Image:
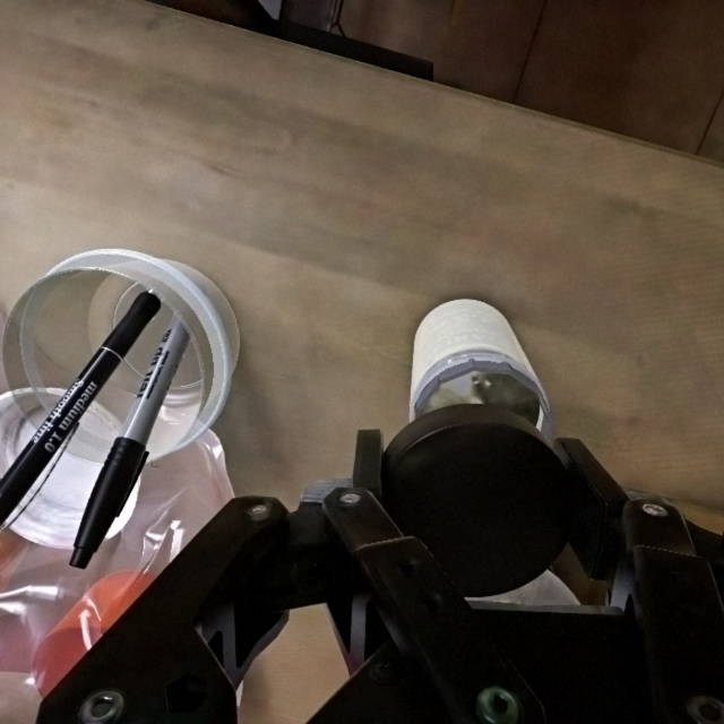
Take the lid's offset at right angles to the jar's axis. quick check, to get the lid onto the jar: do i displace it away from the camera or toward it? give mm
toward the camera, 1.0 mm
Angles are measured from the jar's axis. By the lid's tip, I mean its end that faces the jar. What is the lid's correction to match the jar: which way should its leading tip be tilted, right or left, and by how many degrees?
Right, 4 degrees
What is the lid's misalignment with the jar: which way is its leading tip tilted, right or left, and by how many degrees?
Left, 4 degrees
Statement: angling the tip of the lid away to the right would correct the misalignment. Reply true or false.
true
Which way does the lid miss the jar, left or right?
left
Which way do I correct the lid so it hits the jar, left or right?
right
